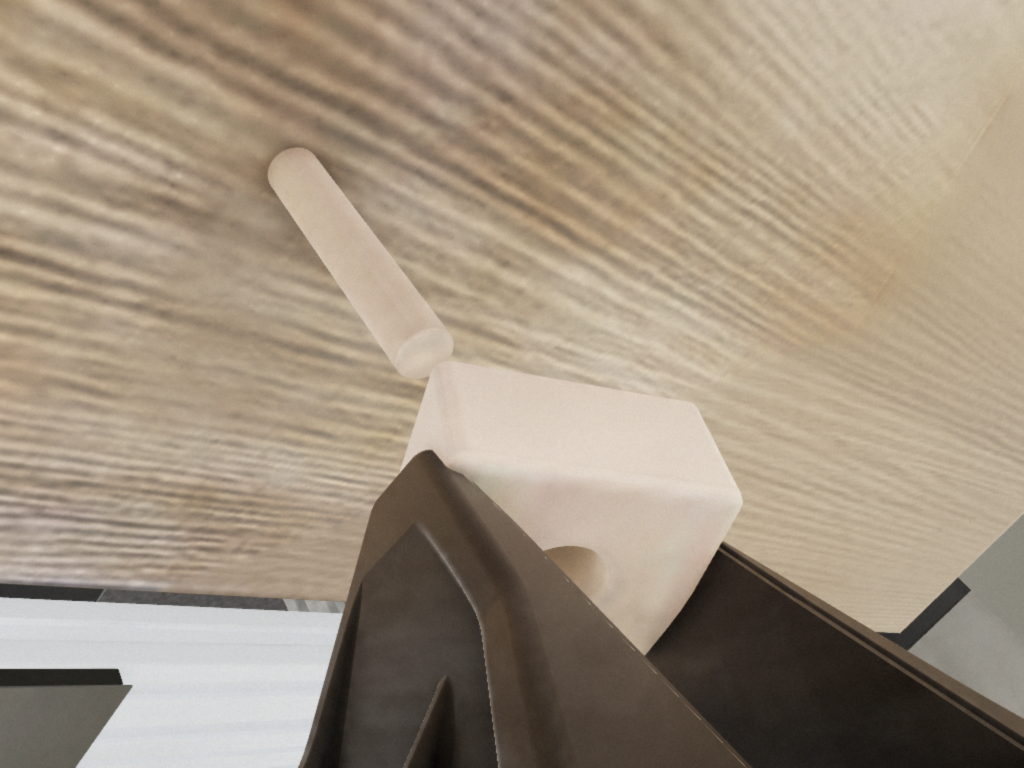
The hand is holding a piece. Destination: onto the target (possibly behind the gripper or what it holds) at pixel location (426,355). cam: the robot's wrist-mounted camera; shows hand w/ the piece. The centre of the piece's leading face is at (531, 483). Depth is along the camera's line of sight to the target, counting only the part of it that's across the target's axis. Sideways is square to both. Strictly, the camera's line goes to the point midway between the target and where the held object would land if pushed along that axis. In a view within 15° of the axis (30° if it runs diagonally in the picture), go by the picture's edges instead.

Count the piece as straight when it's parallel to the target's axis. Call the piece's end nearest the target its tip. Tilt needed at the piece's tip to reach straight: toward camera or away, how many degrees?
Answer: Toward, 17°
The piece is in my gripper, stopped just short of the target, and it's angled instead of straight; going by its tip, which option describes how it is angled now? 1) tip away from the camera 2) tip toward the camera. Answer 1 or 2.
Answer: 1
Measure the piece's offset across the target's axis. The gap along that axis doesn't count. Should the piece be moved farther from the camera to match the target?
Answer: Yes
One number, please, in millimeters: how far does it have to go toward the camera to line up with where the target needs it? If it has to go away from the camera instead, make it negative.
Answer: -7 mm
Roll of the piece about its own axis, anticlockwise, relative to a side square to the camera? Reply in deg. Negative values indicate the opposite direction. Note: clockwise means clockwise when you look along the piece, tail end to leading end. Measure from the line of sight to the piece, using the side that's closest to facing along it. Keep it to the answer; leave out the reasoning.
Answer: -30
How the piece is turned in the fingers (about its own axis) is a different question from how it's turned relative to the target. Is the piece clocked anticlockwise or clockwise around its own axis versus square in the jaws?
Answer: anticlockwise
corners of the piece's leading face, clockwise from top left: (435, 356), (701, 403), (608, 587), (368, 560)
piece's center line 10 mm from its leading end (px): (548, 547)
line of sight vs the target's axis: 49 degrees
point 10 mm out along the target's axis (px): (460, 403)
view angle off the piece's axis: 43 degrees
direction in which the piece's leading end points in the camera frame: [-0.16, -0.58, 0.80]
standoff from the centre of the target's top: 31 mm
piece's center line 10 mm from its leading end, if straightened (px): (578, 549)
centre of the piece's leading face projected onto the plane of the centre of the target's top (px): (413, 321)
